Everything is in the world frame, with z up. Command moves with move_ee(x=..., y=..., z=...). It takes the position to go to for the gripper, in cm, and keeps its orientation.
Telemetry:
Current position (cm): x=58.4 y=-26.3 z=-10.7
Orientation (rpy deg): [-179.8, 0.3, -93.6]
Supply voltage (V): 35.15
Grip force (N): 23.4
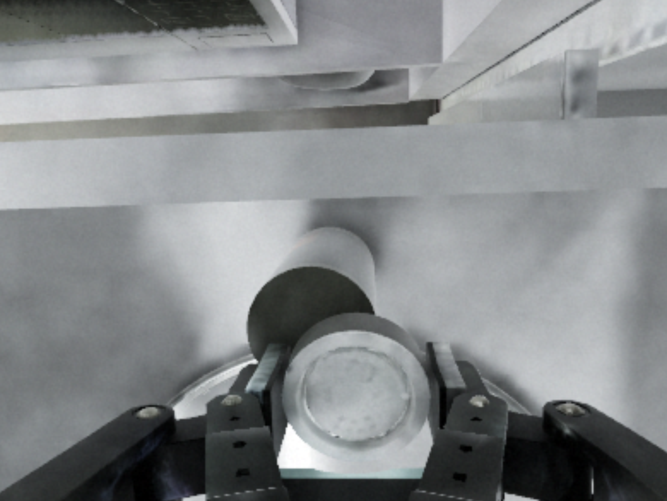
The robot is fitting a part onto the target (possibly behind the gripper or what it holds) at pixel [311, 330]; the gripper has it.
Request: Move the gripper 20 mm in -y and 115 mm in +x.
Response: move_ee(x=69.9, y=-28.3, z=-10.7)
